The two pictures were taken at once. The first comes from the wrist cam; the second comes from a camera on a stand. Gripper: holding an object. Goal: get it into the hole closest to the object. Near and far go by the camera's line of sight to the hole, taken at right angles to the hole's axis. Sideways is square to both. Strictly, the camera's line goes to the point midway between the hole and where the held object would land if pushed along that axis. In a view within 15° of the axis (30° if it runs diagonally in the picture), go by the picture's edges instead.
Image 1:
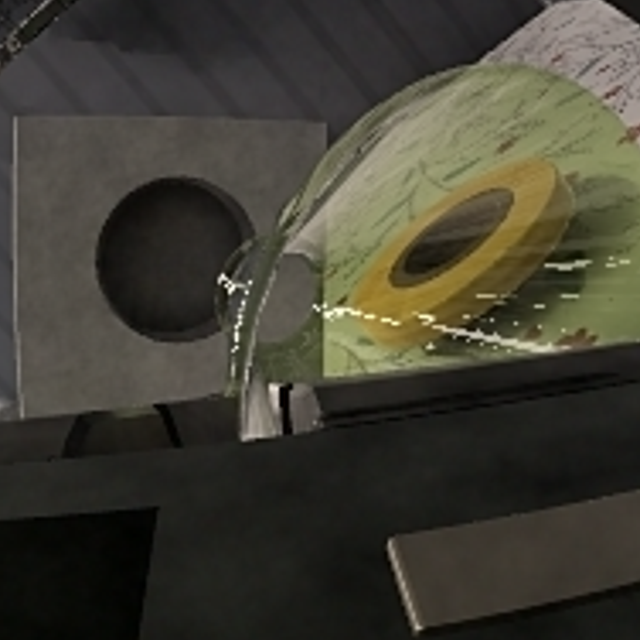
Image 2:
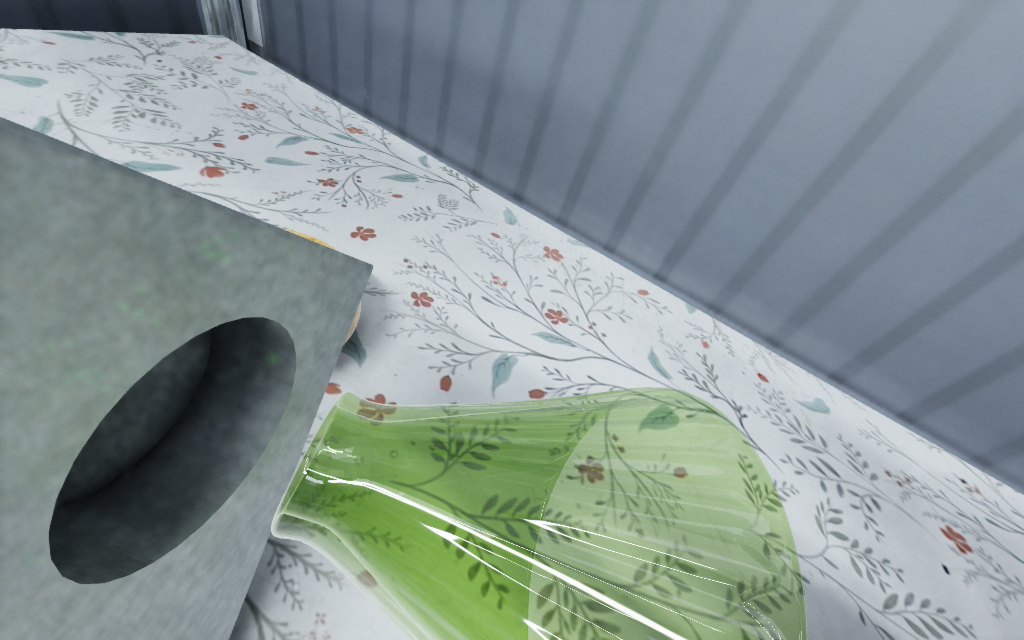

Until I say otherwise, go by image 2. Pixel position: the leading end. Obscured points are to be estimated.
x=309, y=455
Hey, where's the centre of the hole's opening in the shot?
x=210, y=436
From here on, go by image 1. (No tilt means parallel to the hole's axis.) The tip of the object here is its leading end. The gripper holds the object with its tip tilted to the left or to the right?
The tip is tilted to the left.
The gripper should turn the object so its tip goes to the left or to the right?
So the tip goes to the right.
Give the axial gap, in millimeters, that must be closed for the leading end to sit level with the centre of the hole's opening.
8 mm
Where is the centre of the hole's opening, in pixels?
x=178, y=260
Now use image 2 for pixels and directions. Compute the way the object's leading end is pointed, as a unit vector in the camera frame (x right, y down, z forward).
[-0.88, -0.42, -0.23]
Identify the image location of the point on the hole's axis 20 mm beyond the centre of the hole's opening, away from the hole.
x=327, y=482
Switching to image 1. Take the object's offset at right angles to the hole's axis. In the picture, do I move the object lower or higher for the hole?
Move it higher in the picture.
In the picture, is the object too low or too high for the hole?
It's too low in the picture.
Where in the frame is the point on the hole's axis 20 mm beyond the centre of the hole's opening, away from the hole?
x=189, y=265
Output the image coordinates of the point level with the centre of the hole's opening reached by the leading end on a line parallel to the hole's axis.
x=264, y=292
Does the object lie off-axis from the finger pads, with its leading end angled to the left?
Yes
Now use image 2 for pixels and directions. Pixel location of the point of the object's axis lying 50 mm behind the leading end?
x=514, y=527
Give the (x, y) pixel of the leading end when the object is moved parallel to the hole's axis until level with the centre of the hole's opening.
x=275, y=442
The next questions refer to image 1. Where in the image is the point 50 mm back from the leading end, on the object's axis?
x=397, y=340
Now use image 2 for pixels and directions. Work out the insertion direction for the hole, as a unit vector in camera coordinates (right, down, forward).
[-0.93, -0.36, 0.01]
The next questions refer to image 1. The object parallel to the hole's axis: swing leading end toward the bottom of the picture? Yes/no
Yes
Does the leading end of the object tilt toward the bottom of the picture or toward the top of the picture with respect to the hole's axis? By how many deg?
Up, 5°
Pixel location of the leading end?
x=271, y=295
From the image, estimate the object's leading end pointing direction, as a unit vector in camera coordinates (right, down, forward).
[-0.54, -0.18, 0.82]
